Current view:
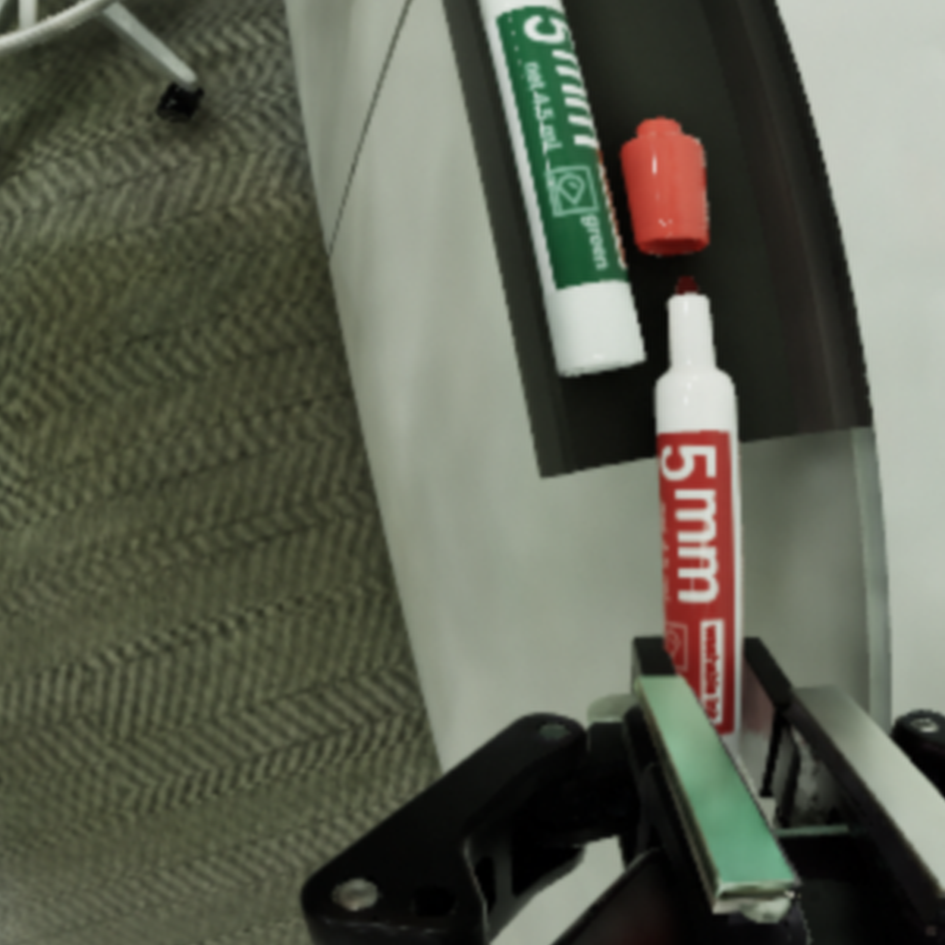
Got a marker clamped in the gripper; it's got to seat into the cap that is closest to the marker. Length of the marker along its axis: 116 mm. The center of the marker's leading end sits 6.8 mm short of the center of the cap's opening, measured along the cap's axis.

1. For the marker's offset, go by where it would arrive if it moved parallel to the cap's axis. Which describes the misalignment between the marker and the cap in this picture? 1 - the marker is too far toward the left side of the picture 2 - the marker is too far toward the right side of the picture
2
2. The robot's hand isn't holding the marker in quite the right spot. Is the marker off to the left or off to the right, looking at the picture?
It's off to the right.
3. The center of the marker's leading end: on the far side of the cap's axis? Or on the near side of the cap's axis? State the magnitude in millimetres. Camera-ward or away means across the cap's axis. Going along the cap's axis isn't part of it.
Unclear from this view: probably between 8 mm to the near side and 4 mm to the far side. I'd look again from closer, or from another side.
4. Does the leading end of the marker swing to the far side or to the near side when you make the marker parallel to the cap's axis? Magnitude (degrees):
2° to the near side
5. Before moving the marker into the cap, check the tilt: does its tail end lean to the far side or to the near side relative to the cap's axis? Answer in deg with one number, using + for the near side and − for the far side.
2
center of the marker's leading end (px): (686, 277)
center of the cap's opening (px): (672, 246)
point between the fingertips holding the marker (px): (694, 676)
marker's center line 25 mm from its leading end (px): (694, 387)
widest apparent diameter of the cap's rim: 63 px
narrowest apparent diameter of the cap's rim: 16 px
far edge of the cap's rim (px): (673, 254)
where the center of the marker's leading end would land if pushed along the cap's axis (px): (683, 248)
